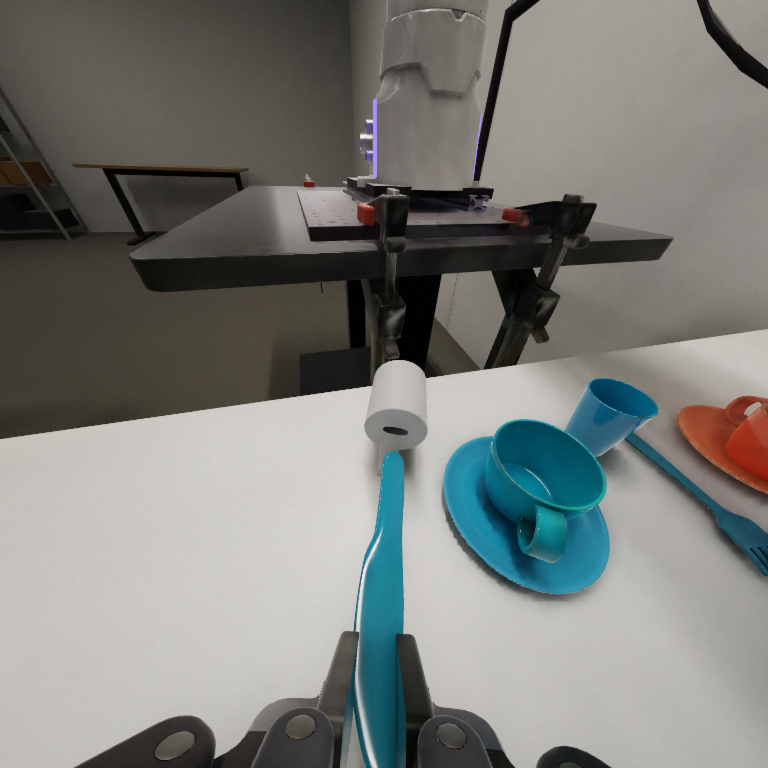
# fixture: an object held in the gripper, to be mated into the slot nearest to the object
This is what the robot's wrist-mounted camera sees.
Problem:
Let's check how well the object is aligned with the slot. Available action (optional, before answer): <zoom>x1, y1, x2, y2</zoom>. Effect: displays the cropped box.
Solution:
<zoom>310, 410, 440, 540</zoom>
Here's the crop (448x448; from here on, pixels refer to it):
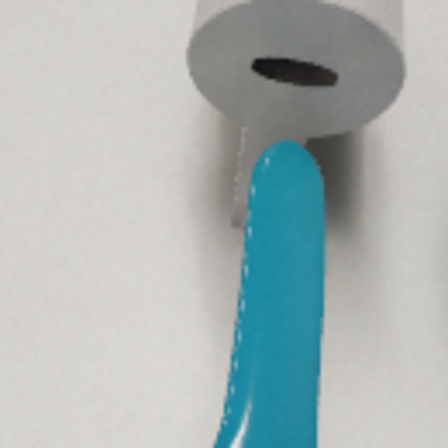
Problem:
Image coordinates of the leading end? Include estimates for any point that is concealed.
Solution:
x=289, y=143
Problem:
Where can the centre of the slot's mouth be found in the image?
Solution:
x=294, y=72
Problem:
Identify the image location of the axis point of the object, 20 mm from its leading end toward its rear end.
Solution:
x=282, y=252
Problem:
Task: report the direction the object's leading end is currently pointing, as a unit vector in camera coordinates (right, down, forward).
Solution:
[0.08, -0.58, 0.81]
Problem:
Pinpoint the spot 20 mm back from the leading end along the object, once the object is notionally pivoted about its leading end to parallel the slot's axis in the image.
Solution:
x=279, y=258
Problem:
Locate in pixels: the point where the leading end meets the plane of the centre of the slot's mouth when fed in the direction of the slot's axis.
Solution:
x=293, y=92
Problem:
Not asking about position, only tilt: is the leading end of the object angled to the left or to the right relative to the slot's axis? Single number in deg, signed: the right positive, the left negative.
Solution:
-1
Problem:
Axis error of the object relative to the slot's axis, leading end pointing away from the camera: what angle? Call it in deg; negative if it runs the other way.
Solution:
5
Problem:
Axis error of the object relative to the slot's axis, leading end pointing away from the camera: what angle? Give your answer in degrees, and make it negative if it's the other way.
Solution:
5
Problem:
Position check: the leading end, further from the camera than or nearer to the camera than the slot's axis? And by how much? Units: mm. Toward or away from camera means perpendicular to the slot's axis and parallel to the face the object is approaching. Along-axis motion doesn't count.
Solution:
Further, 5.4 mm
